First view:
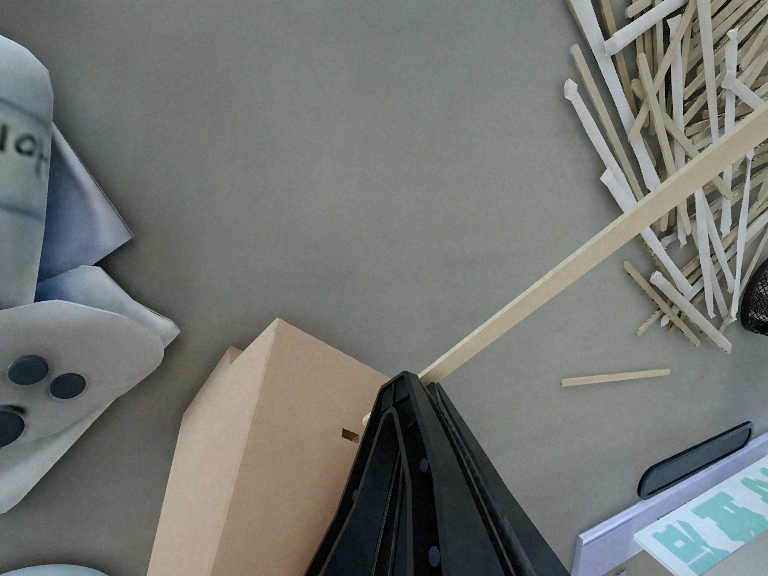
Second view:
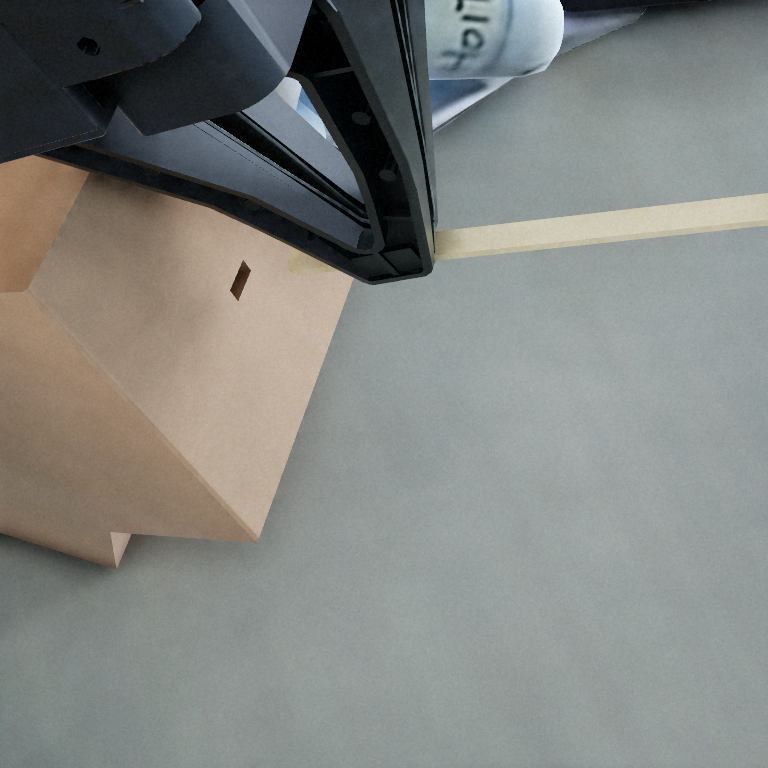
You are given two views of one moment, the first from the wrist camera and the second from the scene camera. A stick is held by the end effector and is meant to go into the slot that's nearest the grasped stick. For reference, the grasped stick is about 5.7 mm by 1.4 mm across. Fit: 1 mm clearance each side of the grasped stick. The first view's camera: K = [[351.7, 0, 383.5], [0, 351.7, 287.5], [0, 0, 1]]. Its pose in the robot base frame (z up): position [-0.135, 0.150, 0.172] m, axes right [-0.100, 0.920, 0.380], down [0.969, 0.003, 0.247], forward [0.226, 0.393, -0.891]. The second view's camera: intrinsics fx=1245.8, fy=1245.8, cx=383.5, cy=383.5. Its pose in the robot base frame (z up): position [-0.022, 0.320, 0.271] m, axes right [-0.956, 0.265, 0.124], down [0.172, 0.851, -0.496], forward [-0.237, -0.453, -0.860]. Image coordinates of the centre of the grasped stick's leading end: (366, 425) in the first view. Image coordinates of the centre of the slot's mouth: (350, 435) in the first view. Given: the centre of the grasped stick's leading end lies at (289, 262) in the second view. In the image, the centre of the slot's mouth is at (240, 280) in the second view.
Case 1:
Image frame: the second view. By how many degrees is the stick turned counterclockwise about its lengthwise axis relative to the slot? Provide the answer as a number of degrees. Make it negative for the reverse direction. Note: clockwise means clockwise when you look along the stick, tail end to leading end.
0.5

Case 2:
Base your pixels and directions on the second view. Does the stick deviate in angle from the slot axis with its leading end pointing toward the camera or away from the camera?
toward

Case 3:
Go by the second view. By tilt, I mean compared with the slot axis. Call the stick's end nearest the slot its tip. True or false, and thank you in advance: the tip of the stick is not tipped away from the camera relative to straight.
True

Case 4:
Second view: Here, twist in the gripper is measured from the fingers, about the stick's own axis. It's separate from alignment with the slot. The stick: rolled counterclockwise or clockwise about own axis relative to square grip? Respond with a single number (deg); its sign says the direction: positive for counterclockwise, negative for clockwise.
-0.8

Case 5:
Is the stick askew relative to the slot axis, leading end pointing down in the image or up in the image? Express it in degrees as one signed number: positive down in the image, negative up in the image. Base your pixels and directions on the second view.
3.1

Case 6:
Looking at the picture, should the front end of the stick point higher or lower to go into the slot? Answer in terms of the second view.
higher

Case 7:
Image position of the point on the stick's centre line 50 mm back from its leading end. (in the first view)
(479, 339)

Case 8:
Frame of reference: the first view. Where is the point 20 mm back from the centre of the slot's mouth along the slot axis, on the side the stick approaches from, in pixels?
(389, 411)

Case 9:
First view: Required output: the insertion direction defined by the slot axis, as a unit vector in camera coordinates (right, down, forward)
[-0.68, 0.59, 0.44]

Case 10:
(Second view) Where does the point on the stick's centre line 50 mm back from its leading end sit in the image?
(544, 234)

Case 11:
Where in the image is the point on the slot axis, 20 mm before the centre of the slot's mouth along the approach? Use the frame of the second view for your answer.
(330, 276)

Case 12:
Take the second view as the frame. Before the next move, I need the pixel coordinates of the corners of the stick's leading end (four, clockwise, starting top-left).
(290, 250), (293, 255), (287, 274), (284, 269)

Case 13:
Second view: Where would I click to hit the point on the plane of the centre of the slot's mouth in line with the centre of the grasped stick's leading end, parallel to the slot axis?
(240, 264)

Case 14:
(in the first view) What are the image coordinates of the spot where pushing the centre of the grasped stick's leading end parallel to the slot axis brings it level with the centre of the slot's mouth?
(345, 438)

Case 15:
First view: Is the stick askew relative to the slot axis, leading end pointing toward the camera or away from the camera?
away

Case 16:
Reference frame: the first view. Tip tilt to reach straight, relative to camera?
3.1° toward the camera.
